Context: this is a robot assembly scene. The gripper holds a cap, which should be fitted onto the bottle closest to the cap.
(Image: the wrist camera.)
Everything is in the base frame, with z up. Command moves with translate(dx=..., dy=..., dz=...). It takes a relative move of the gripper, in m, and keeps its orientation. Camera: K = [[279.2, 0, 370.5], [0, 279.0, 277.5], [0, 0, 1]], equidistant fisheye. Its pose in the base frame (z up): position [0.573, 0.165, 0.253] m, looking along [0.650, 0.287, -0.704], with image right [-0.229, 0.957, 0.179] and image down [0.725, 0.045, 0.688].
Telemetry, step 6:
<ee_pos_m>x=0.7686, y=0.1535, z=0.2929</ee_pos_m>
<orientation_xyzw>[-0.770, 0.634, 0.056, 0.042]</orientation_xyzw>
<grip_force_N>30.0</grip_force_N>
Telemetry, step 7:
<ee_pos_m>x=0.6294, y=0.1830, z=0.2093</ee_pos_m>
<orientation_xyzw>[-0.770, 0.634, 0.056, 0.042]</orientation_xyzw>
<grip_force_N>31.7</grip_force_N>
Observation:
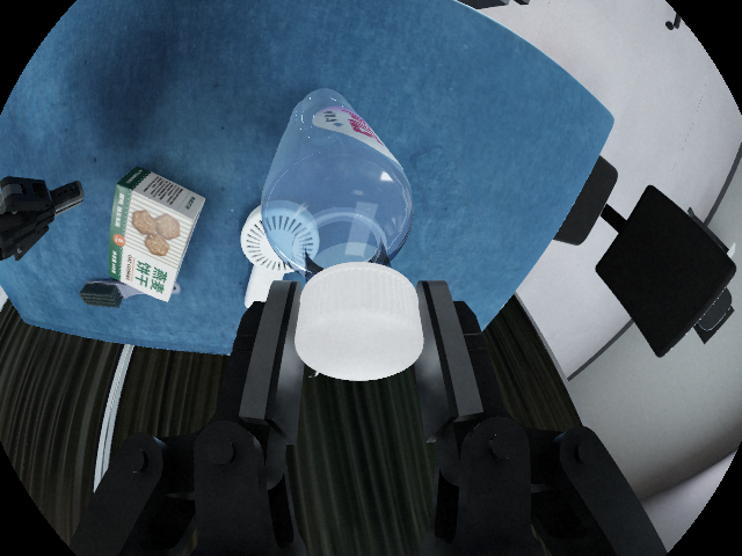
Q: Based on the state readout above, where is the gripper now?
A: x=0.6294, y=0.1830, z=0.2093
